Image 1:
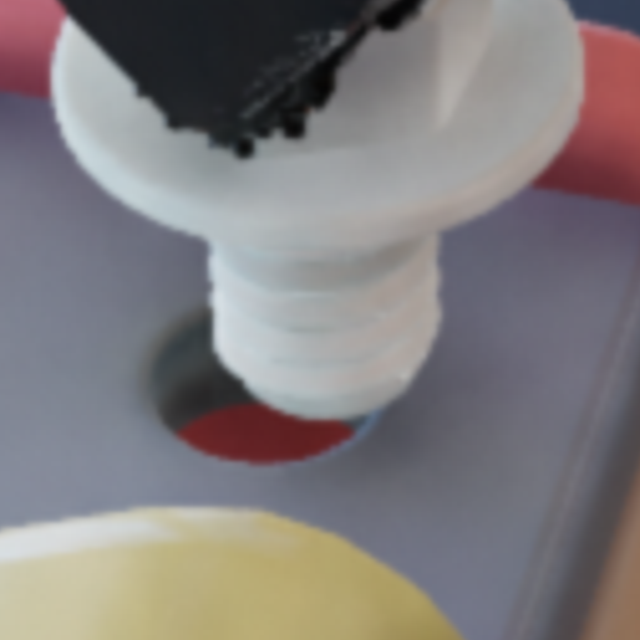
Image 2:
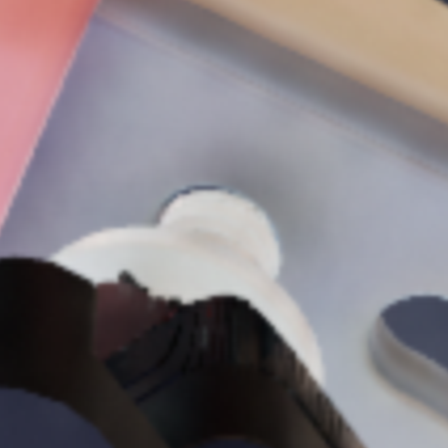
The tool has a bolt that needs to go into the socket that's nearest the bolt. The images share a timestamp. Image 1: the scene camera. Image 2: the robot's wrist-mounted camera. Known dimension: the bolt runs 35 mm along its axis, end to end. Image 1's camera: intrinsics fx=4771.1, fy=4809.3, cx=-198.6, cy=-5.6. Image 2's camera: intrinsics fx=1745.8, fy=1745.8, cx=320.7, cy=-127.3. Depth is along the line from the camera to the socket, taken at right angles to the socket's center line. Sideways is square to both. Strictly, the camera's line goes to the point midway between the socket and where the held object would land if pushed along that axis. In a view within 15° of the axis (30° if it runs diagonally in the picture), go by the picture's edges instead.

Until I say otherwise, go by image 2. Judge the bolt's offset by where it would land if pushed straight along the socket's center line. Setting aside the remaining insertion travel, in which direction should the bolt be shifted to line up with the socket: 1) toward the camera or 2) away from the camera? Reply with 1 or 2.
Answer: 2
